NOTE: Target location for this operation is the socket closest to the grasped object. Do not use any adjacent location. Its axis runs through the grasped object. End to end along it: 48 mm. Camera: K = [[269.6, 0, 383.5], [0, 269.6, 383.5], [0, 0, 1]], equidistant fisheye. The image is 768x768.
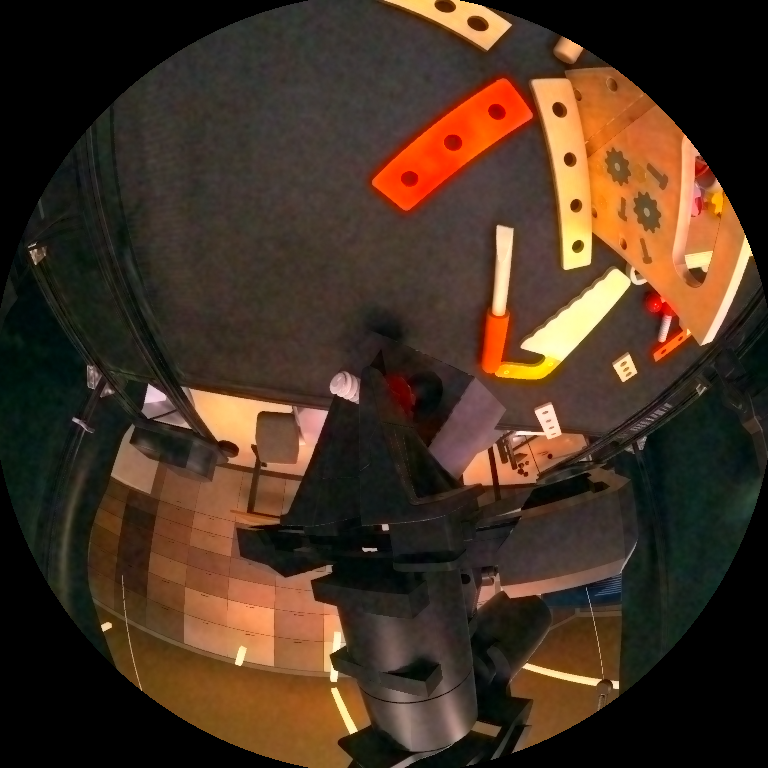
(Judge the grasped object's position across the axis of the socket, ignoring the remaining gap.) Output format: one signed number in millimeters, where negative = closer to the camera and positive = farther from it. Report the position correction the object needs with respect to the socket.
-2.2

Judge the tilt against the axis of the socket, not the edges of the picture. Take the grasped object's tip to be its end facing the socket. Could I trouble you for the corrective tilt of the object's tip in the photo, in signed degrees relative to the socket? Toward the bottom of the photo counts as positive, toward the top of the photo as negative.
+2°

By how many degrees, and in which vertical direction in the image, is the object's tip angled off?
2° up

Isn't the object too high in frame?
No

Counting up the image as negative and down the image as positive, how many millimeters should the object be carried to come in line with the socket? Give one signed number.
-12.7 mm

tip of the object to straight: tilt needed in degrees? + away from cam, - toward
-12°
